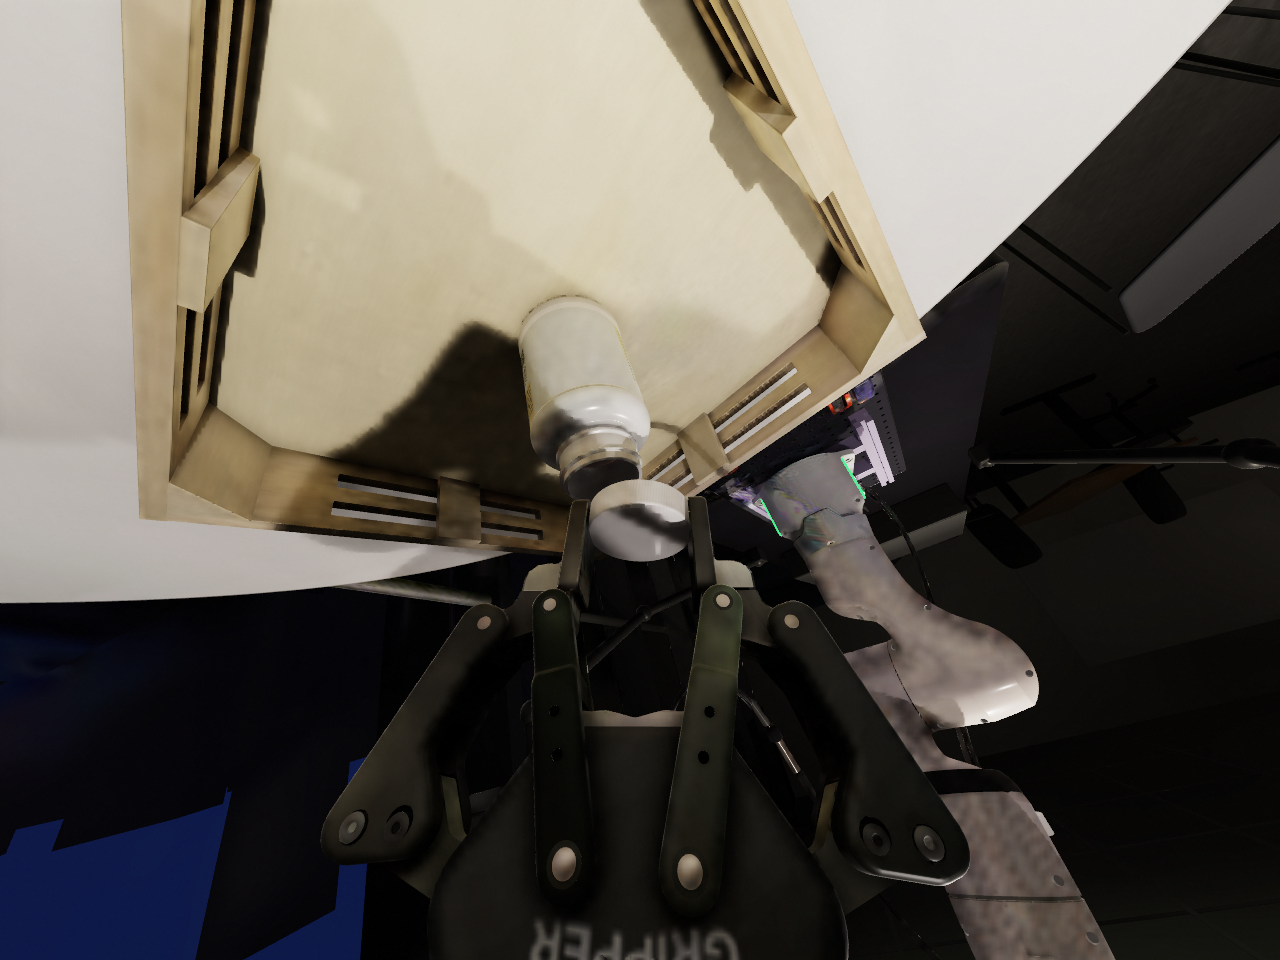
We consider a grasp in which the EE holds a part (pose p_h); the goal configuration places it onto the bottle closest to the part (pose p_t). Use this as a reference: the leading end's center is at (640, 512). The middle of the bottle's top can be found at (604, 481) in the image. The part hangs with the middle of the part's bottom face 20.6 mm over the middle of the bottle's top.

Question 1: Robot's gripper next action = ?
Tilt the part's back end 14.1° to the right and 11.4° away from the viewer, pivoting on its leading end. Shift the part 11.4 mm to the left and 2.9 mm away from the viewer. Then slide it straight on.

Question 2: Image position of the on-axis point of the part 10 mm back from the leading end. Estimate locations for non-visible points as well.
(639, 533)

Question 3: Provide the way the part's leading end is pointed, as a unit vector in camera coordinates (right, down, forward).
[0.02, -0.74, 0.67]

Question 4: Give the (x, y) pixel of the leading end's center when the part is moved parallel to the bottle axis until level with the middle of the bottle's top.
(628, 471)

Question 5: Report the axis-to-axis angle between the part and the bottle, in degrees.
18.1°
